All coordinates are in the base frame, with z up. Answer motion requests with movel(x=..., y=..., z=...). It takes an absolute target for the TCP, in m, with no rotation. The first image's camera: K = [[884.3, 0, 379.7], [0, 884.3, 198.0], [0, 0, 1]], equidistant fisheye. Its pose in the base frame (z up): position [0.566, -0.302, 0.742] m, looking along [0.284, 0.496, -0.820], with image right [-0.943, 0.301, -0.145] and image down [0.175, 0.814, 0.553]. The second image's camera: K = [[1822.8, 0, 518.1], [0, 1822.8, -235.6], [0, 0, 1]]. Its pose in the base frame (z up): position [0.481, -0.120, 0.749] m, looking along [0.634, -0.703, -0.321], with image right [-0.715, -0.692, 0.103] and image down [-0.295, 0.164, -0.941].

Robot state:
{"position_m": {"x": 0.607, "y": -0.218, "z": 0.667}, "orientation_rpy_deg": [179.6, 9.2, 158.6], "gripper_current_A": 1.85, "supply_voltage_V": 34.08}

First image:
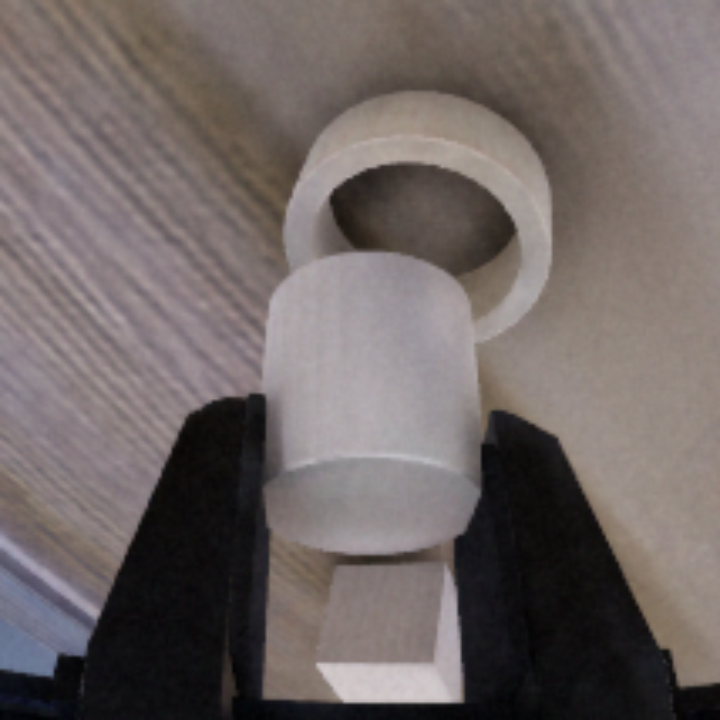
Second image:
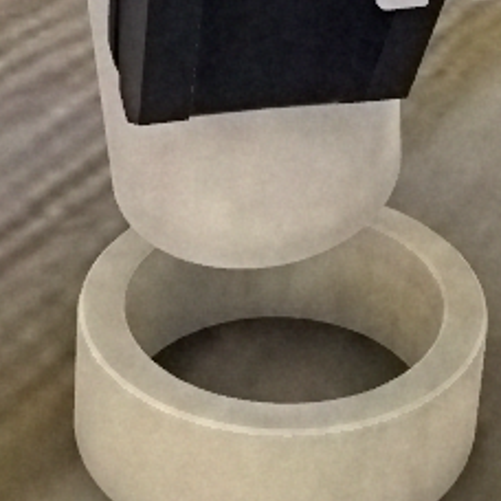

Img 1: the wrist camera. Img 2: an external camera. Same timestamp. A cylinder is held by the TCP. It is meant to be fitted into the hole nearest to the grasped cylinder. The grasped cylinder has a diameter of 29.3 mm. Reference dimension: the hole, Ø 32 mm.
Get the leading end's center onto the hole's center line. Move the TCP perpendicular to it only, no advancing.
movel(x=0.602, y=-0.218, z=0.667)
